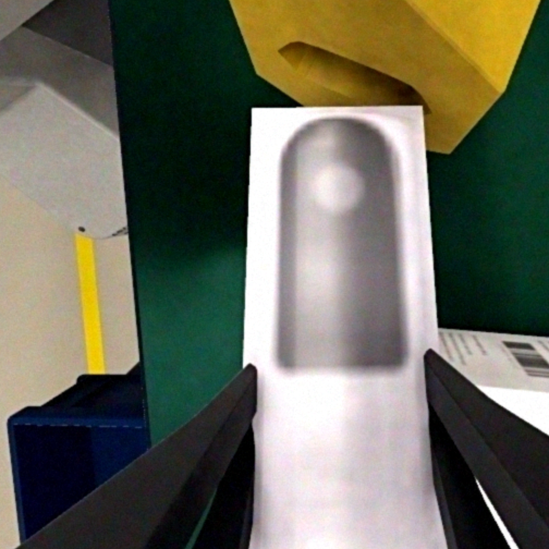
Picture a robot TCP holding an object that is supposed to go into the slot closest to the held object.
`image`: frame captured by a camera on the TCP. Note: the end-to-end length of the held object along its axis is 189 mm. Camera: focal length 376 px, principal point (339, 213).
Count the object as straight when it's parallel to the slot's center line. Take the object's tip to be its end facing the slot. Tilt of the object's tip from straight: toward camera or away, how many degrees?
Away, 6.5°

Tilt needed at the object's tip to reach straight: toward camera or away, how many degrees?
Toward, 6.5°

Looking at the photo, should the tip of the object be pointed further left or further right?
It should be pointed further right.

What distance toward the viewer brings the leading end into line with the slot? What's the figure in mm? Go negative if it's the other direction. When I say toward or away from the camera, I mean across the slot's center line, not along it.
-4.1

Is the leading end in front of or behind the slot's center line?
in front

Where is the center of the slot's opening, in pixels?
(353, 81)

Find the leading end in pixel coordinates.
(337, 107)

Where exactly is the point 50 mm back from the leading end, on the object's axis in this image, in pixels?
(340, 265)

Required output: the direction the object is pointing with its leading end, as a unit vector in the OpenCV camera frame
[-0.02, -0.98, 0.21]

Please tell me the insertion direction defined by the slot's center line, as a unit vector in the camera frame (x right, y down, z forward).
[0.41, -0.90, 0.17]

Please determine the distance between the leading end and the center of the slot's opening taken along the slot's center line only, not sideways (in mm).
12.7 mm

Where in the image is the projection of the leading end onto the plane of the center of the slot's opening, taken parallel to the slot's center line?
(353, 74)

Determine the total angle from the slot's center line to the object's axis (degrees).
25.0°
